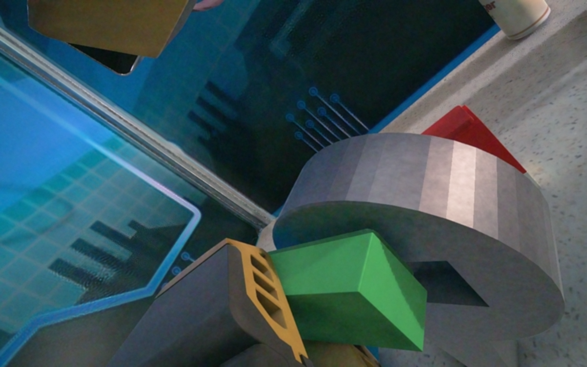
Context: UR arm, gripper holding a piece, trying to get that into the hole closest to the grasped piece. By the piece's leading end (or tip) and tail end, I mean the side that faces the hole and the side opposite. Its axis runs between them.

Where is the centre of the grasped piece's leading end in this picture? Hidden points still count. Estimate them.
(330, 261)

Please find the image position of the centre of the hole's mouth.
(388, 283)

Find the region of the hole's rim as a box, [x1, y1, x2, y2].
[313, 260, 490, 307]

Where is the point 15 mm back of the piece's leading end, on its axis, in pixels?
(318, 296)

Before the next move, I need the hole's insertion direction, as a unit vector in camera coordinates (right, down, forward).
[0.38, -0.74, 0.55]

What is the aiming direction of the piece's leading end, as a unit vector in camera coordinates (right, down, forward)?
[0.37, -0.67, 0.64]

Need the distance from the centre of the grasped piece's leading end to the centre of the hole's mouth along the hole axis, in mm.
6

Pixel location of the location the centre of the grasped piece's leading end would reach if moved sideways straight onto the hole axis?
(385, 297)

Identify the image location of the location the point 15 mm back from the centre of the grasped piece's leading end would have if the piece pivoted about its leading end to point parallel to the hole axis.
(317, 297)

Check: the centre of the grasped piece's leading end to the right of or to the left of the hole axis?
left

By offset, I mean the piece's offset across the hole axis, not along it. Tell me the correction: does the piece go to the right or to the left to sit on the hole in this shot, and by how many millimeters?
To the right, 25 millimeters

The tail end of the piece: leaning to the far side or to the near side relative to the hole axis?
near side

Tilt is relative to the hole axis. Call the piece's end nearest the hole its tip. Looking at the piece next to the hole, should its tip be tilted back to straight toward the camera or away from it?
Its tip should be tilted back toward the camera.

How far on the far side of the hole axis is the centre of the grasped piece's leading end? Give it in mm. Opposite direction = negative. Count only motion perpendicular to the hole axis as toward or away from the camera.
-16

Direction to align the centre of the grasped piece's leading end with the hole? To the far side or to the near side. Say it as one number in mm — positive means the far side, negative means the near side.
+16

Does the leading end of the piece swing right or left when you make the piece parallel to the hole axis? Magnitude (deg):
1° right
